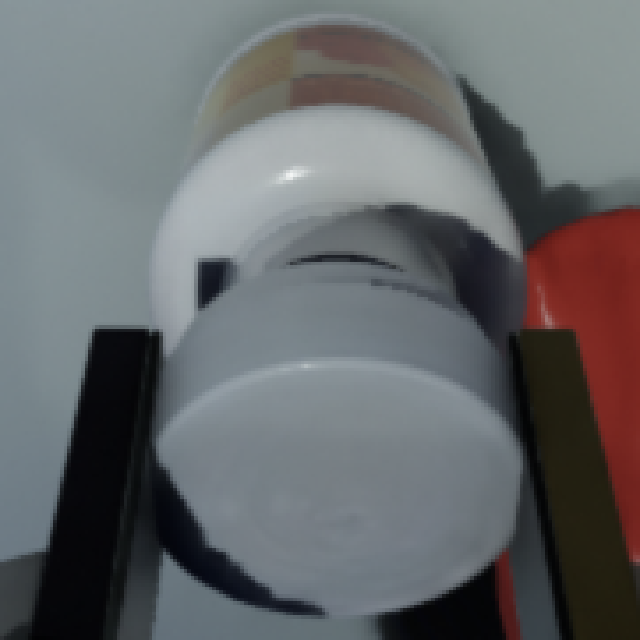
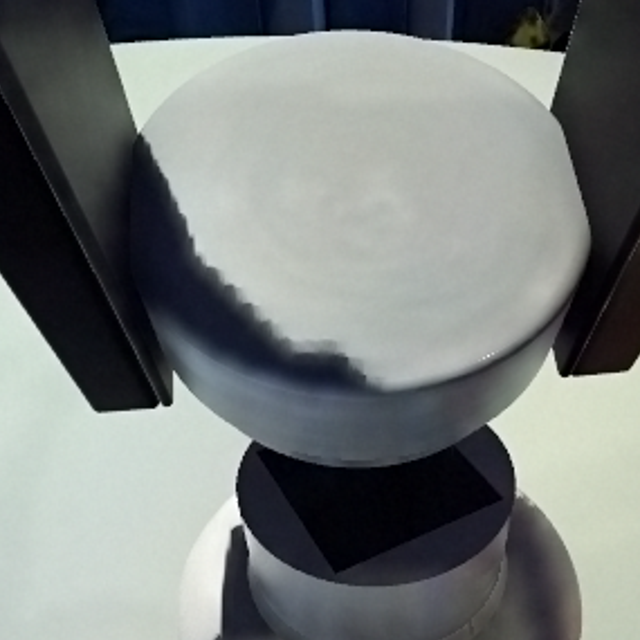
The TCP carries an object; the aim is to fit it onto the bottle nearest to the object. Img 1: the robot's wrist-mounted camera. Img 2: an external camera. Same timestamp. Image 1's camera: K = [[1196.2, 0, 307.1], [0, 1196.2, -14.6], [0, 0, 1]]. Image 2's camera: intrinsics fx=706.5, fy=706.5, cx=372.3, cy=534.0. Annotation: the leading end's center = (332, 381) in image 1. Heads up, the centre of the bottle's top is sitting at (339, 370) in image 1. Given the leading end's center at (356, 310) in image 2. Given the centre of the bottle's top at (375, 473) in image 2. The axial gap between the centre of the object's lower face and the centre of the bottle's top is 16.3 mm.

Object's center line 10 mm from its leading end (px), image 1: (334, 455)
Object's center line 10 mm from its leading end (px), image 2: (357, 238)
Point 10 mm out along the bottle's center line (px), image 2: (374, 405)
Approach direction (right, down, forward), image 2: [0.02, 0.64, 0.77]
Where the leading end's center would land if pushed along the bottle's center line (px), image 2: (360, 429)
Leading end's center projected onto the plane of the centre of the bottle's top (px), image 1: (331, 315)
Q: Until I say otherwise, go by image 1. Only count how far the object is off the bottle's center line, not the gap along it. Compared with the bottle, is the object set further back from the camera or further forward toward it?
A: Further forward
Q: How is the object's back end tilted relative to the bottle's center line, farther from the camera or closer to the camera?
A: Farther
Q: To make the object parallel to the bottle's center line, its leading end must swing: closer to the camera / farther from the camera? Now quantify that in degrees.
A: 19° farther
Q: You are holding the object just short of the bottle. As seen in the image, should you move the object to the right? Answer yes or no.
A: Yes
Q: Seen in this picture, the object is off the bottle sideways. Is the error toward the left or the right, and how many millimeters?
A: Toward the left, 0.8 mm
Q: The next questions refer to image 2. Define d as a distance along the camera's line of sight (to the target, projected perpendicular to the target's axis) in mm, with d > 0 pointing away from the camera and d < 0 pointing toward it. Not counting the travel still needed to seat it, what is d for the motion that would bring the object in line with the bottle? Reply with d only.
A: -7.5
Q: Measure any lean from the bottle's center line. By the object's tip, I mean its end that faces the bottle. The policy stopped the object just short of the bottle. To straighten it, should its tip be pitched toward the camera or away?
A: Its tip should be pitched toward the camera.
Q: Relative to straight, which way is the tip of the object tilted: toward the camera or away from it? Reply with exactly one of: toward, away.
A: away
